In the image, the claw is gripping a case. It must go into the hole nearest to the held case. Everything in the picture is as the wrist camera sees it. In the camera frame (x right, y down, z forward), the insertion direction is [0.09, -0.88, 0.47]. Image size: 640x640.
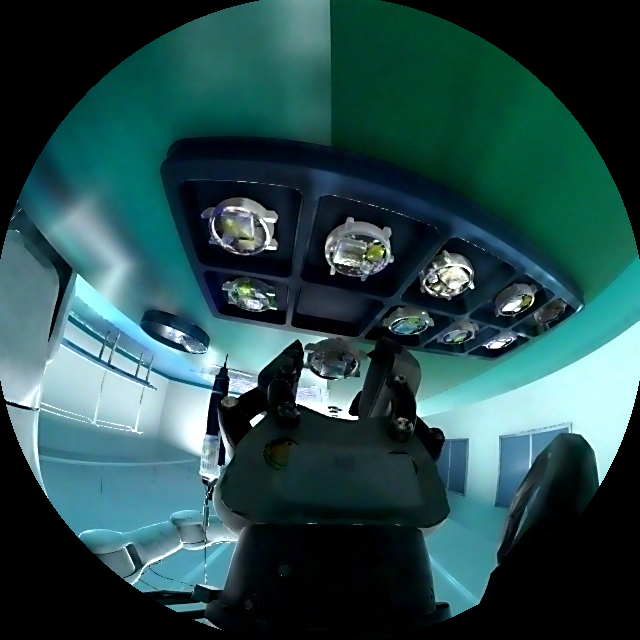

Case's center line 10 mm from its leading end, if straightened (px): (333, 368)
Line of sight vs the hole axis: 61 degrees
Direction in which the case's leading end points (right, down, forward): [0.09, -0.64, 0.76]
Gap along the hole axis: 32.1 mm
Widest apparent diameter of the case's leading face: 51 px
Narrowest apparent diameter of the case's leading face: 33 px
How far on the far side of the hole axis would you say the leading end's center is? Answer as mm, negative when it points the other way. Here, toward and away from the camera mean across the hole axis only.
-0.3
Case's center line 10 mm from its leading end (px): (333, 366)
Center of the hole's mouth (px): (333, 316)
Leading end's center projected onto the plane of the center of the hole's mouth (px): (337, 316)
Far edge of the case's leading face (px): (332, 370)
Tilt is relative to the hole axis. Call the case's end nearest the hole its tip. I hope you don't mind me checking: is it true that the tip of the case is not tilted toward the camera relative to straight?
Yes
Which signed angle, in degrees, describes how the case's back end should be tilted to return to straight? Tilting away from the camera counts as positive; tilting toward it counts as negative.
+21°
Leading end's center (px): (334, 355)
